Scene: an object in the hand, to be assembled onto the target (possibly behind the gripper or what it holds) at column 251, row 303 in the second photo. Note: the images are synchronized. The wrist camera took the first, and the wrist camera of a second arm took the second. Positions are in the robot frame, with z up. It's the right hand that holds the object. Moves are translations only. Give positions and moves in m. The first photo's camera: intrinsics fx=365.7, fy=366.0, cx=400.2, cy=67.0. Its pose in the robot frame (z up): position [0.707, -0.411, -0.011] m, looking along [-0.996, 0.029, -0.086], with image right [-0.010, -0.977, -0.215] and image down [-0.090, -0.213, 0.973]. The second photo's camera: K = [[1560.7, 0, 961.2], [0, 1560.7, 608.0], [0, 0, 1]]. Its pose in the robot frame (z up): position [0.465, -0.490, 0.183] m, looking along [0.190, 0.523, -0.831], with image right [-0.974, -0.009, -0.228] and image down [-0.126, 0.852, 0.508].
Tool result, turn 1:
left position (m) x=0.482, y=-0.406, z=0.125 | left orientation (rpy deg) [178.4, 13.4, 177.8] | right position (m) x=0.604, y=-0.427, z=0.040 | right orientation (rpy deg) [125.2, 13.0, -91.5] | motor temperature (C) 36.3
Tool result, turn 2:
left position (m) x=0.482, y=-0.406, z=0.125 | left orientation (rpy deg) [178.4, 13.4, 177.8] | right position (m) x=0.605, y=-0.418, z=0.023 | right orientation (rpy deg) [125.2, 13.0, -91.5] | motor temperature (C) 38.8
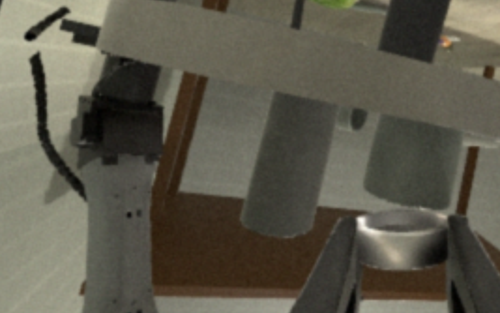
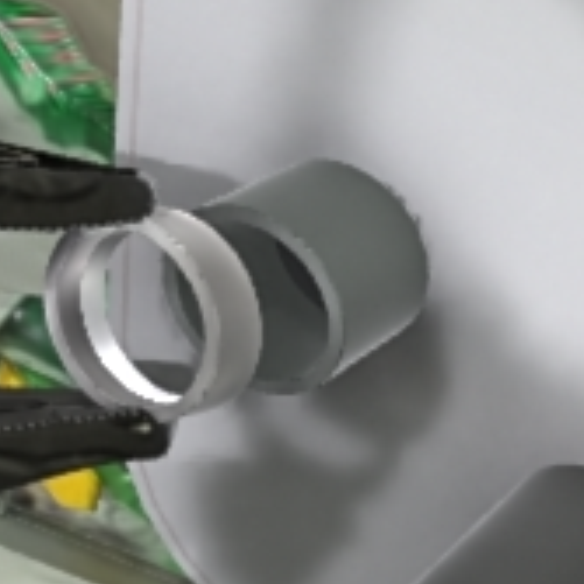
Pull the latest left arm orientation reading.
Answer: [178.4, 13.4, 177.8]
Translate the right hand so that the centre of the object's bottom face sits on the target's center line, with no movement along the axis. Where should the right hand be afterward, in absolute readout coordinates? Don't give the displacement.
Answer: x=0.598, y=-0.418, z=0.023
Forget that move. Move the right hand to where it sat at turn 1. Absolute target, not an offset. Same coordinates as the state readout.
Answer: x=0.604, y=-0.427, z=0.040
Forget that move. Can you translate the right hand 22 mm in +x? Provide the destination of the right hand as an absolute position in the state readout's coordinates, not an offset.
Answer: x=0.627, y=-0.418, z=0.023
